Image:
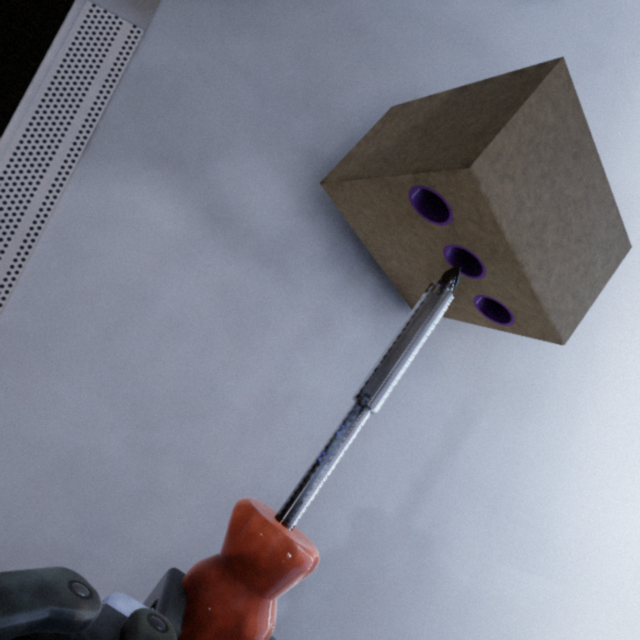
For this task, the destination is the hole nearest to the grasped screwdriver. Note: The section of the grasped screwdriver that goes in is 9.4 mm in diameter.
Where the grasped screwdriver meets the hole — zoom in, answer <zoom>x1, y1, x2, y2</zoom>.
<zoom>370, 230, 500, 360</zoom>
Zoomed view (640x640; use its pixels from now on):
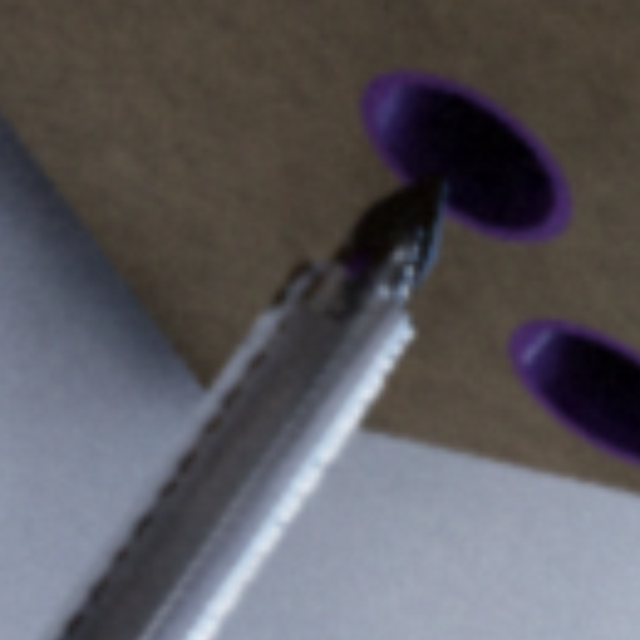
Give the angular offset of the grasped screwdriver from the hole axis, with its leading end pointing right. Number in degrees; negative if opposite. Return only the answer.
-4
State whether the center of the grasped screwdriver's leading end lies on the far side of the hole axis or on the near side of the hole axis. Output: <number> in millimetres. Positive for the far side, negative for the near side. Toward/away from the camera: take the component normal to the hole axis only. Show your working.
Leading end at (440, 177), hole at (463, 158)
Gap along the axis ≈ 5.3 mm
Pushed straight in, it lands at (482, 123)
Its miss has a component of 39.0 px to the near side
Scale that way ≈ 7.12 px/mm
Offset = 39.0 / 7.12 = 5.5 mm
Final answer: -5.5
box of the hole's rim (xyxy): [376, 84, 554, 229]
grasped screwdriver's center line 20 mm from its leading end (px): (287, 400)
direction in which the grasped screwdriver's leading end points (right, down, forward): [0.58, -0.79, 0.21]
